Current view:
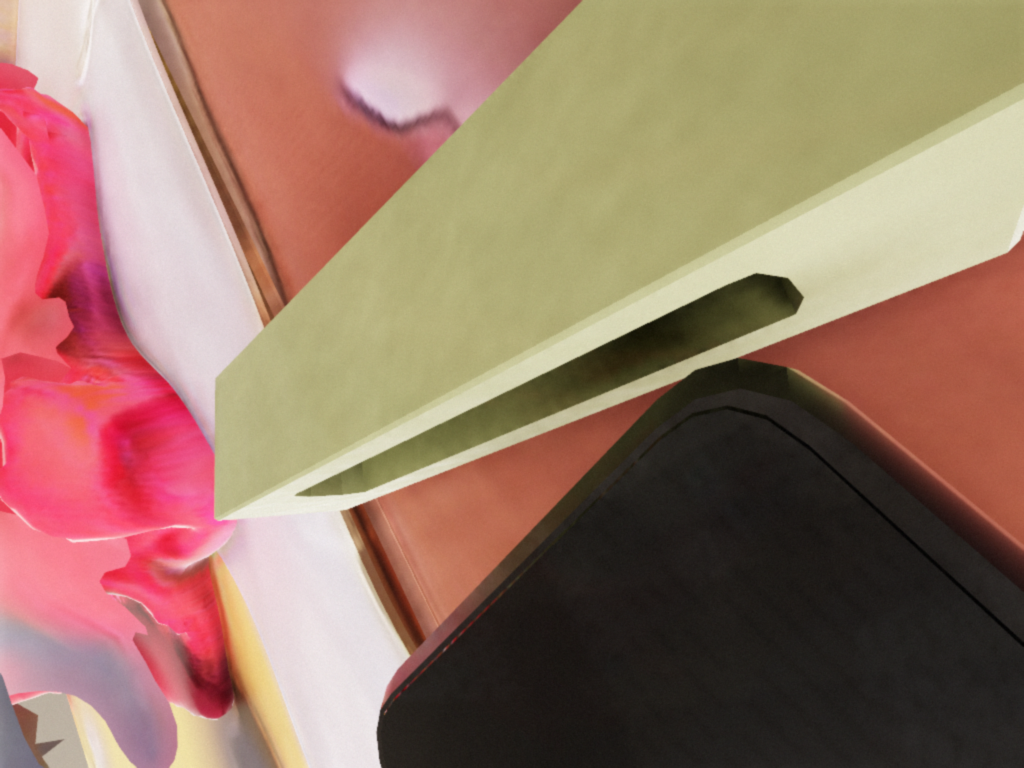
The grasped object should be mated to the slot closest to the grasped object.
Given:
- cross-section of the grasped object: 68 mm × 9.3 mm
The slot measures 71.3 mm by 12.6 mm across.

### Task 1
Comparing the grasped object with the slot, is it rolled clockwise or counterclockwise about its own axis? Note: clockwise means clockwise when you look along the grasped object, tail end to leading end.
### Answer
counterclockwise
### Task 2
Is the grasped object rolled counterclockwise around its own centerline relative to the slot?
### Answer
yes
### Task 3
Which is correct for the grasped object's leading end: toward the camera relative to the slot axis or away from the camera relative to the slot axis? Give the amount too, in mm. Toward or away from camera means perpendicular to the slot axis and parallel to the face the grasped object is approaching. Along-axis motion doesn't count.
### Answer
0 mm
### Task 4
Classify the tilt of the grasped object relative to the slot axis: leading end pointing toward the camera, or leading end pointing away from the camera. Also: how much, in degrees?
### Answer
away, 14.9°
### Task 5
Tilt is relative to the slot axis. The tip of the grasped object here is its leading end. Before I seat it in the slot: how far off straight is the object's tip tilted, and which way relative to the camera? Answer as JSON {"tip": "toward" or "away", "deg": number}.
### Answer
{"tip": "away", "deg": 14.9}
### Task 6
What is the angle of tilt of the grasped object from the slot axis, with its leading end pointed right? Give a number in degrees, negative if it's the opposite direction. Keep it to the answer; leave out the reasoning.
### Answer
-20.3
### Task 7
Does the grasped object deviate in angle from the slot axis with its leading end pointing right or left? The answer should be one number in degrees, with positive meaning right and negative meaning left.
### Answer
-20.3
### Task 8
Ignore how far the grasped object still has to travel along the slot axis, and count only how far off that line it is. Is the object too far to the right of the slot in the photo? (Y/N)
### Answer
Y
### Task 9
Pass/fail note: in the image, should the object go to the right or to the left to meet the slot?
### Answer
To the left
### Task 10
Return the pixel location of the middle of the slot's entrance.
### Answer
[473, 430]
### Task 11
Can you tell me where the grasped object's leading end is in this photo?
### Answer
[511, 559]
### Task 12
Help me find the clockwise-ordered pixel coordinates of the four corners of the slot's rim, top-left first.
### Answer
[287, 498], [774, 261], [812, 307], [360, 493]
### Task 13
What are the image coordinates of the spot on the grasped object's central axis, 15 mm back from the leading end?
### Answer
[594, 699]
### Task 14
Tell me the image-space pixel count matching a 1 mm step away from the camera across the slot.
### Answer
2.1
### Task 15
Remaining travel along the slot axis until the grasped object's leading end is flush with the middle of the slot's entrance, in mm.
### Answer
15 mm
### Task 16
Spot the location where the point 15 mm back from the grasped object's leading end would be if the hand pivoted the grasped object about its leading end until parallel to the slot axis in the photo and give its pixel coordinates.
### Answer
[540, 716]
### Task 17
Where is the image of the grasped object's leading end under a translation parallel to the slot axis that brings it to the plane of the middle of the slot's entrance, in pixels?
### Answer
[486, 428]
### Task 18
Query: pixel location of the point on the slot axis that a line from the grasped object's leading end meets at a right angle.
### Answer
[496, 562]
